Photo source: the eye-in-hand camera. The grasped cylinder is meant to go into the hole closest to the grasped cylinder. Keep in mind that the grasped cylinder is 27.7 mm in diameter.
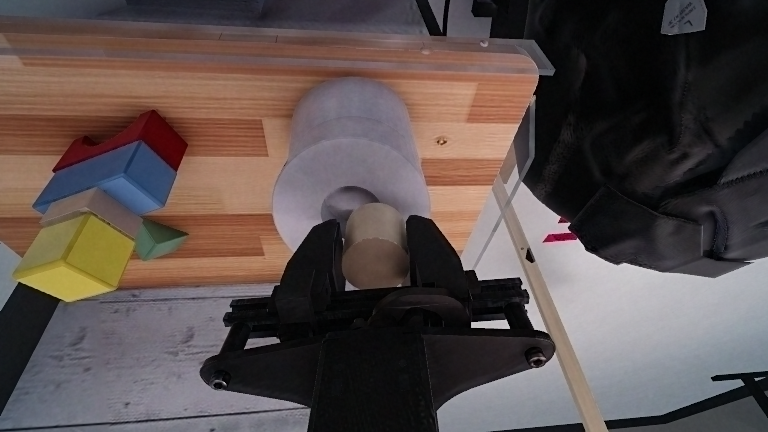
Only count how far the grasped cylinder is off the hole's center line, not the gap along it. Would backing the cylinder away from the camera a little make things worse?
Yes
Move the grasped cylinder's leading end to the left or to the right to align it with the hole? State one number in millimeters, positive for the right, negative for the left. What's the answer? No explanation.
-12
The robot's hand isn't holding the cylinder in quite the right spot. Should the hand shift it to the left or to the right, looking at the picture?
It should shift it to the left.
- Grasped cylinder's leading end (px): (375, 228)
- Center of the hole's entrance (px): (351, 214)
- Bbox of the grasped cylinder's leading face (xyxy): [346, 202, 405, 252]
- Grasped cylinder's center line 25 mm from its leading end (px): (375, 259)
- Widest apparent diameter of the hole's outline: 62 px
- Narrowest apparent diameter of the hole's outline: 54 px
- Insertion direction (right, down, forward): [-0.03, -0.50, 0.87]
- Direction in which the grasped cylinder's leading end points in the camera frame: [-0.02, -0.49, 0.87]
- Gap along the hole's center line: 8 mm
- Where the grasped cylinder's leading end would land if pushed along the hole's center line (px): (375, 219)
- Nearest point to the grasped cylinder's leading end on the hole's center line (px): (350, 222)
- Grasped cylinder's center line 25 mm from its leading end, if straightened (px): (376, 260)
